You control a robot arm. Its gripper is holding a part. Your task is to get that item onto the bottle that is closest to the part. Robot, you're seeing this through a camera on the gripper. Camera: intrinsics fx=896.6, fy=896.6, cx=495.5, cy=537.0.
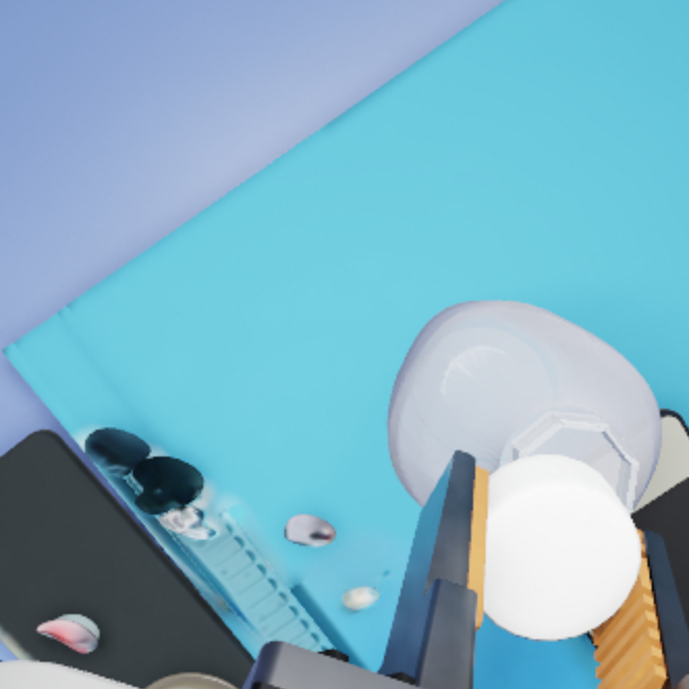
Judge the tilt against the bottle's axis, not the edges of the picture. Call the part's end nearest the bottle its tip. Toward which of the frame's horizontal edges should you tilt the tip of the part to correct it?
Toward the bottom edge

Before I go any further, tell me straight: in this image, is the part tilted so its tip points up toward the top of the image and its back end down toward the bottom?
Yes

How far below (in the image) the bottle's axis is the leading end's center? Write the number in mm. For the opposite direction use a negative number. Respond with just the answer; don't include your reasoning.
+7.8

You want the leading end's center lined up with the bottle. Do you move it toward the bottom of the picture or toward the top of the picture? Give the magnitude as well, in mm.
Up, 7.8 mm

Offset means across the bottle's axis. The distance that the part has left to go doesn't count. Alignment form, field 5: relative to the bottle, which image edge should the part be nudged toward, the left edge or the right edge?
Right edge

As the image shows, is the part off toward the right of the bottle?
No
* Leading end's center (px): (541, 529)
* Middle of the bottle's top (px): (576, 482)
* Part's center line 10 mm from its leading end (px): (550, 552)
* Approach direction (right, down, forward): [-0.13, -0.25, 0.96]
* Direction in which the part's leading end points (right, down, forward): [-0.11, -0.41, 0.90]
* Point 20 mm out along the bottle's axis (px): (602, 506)
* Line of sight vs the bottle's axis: 17°
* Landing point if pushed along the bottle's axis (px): (537, 524)
